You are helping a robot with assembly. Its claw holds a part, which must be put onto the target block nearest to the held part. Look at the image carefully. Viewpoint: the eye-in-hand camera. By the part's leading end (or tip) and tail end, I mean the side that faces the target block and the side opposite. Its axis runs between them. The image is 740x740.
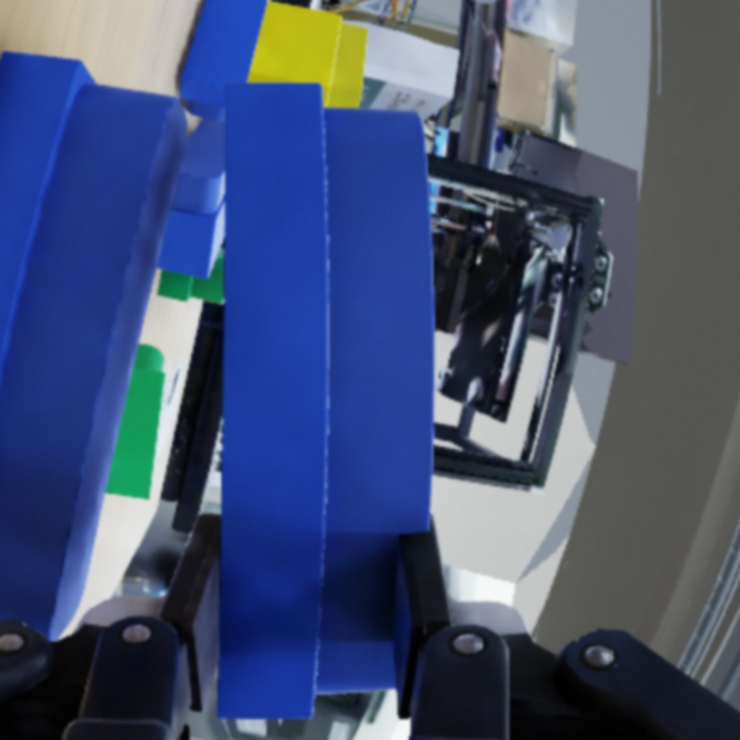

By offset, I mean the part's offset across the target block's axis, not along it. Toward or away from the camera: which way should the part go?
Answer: Away from the camera
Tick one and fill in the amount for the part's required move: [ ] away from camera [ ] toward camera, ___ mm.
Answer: Away from camera, 3.1 mm
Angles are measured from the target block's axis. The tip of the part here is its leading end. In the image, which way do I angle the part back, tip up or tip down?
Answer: Tip up
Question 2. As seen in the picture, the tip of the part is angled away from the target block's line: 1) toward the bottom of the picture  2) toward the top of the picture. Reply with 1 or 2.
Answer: 1
